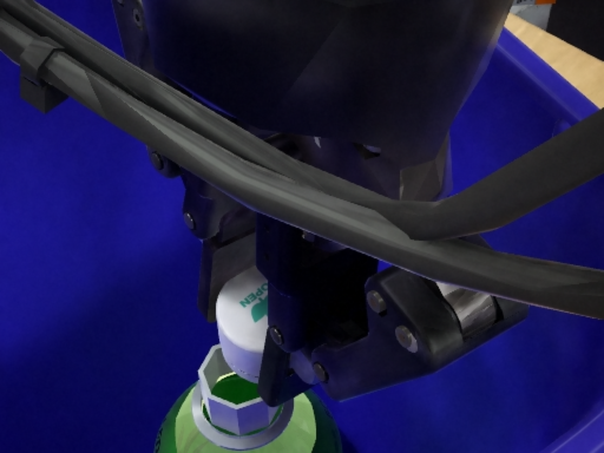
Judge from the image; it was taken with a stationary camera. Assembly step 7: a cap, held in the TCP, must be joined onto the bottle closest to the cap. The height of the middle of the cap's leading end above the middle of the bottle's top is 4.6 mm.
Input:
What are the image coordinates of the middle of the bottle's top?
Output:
[239, 372]

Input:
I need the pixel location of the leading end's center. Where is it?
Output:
[270, 340]

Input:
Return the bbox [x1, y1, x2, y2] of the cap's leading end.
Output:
[221, 297, 319, 385]

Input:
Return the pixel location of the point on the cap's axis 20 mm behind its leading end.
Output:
[267, 307]

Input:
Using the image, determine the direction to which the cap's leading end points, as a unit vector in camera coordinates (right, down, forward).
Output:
[0.02, 0.56, 0.83]

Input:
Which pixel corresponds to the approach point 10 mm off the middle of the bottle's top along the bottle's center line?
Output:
[237, 355]

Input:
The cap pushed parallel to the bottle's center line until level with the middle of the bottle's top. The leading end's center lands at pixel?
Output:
[271, 348]

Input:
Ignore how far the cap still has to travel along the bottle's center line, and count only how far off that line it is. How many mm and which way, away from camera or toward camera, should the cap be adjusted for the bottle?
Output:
7.3 mm toward the camera.

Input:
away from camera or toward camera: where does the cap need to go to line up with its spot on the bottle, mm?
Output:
toward camera, 7.3 mm

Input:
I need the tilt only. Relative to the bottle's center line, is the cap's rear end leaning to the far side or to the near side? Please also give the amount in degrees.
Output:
near side, 3°

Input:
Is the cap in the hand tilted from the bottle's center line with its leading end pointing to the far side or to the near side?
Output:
far side

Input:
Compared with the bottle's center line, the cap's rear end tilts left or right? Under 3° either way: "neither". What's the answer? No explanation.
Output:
neither
